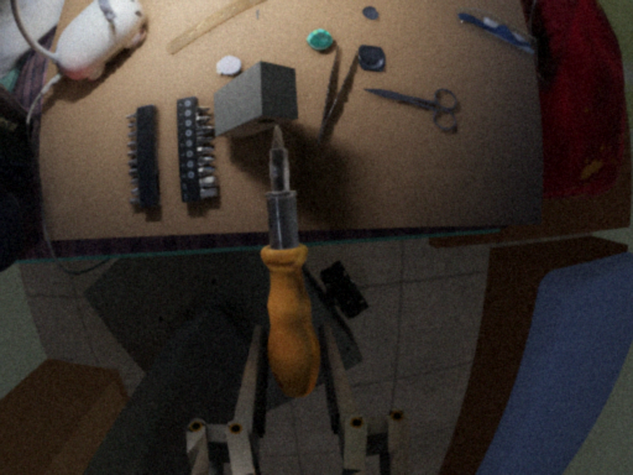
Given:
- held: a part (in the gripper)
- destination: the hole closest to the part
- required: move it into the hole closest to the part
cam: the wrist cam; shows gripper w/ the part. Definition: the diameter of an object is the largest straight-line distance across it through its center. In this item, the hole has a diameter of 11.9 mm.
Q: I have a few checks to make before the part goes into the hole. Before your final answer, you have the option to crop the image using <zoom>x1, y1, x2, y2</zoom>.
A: <zoom>220, 60, 360, 200</zoom>
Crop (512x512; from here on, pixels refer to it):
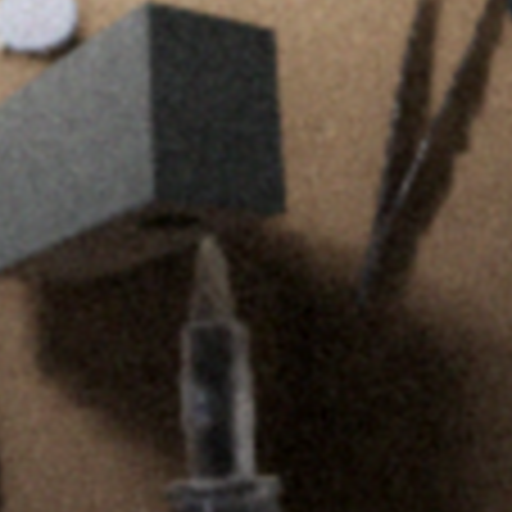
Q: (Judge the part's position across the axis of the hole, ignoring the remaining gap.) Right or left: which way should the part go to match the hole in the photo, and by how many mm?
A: Left, 6.5 mm
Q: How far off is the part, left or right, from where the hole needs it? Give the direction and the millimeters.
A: 6.5 mm right
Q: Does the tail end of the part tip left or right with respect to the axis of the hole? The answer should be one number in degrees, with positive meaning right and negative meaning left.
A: -1
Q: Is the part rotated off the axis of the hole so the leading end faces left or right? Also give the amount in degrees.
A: 1 degree right
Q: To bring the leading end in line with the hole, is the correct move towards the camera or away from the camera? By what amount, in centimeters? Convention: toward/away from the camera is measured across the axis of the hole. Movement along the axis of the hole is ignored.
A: Hard to tell from this view: probably between 1.40 cm away and 2.90 cm away. A closer look or another angle would help.
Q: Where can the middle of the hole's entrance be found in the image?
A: [168, 222]
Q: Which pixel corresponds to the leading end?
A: [209, 237]
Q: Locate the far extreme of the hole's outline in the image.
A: [169, 229]
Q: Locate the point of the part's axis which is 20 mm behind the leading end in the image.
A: [215, 363]
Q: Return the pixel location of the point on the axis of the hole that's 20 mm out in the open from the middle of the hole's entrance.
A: [175, 333]
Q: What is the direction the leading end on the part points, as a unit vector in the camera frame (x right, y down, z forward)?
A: [-0.05, -0.98, -0.20]
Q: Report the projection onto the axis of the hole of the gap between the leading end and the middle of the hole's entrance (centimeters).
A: 0.75
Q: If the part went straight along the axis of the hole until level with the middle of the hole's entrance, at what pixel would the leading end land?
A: [206, 191]
